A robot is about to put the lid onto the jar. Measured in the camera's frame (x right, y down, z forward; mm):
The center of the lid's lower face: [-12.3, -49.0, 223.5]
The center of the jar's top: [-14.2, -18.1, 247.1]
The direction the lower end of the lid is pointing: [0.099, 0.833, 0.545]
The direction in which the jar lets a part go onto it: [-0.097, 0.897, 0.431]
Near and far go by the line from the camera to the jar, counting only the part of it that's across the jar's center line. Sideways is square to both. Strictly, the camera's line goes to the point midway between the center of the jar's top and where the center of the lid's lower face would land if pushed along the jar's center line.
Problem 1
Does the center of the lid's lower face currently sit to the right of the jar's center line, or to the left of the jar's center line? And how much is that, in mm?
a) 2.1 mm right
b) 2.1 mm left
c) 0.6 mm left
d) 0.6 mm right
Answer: b
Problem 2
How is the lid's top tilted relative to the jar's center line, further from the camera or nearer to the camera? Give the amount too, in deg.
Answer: Nearer, 7 degrees
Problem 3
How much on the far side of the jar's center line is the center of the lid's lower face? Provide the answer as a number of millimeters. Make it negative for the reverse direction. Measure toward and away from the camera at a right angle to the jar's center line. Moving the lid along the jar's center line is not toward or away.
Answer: -7.8
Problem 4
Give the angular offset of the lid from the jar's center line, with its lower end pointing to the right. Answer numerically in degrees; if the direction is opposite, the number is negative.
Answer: 11
